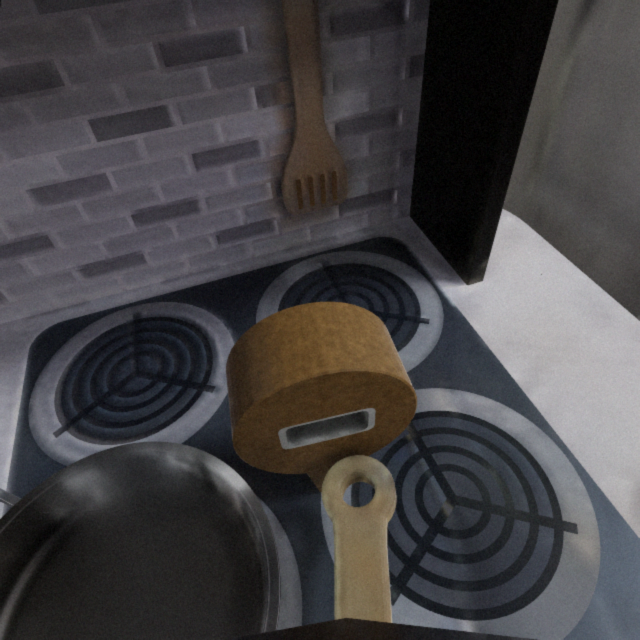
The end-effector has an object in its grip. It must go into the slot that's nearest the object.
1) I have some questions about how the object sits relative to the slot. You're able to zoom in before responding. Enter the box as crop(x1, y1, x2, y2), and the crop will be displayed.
crop(150, 320, 470, 640)
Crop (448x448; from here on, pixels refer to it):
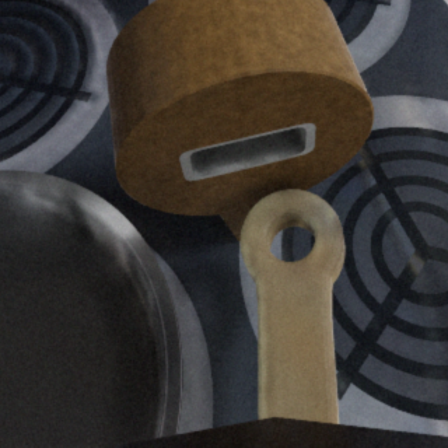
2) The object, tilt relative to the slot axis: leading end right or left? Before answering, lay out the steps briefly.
Leading end at (291, 195)
50 mm back along its center line: (297, 401)
If it were straight, that would be at (351, 395)
The difference has a component of 53.3 px left
At about 4.38 px/mm, that's 53.3 / 4.38 = 12.2 mm
Its tail end leans asin(12.2 / 50) = 14° that way, so its leading end points right
Final answer: Right
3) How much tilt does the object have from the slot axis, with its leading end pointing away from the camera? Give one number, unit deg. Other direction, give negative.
3
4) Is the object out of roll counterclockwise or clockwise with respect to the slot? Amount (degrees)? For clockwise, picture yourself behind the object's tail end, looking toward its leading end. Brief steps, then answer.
Across its leading end, its midline runs from (270, 196) to (312, 193)
Matched to the slot, that would run from (270, 195) to (313, 195)
So it's rolled about 7° counterclockwise
Final answer: Counterclockwise, 7 deg
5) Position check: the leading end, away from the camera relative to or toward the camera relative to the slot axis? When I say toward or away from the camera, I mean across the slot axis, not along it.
Away
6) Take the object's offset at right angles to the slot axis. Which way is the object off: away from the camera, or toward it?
away
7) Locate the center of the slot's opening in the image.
(249, 152)
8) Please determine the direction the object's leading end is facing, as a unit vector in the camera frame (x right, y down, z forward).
[0.03, -0.72, 0.69]
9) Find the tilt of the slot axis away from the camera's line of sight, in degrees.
61 deg
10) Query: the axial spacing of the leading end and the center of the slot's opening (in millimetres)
4.4 mm
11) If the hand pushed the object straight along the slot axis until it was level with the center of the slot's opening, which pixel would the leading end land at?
(287, 181)
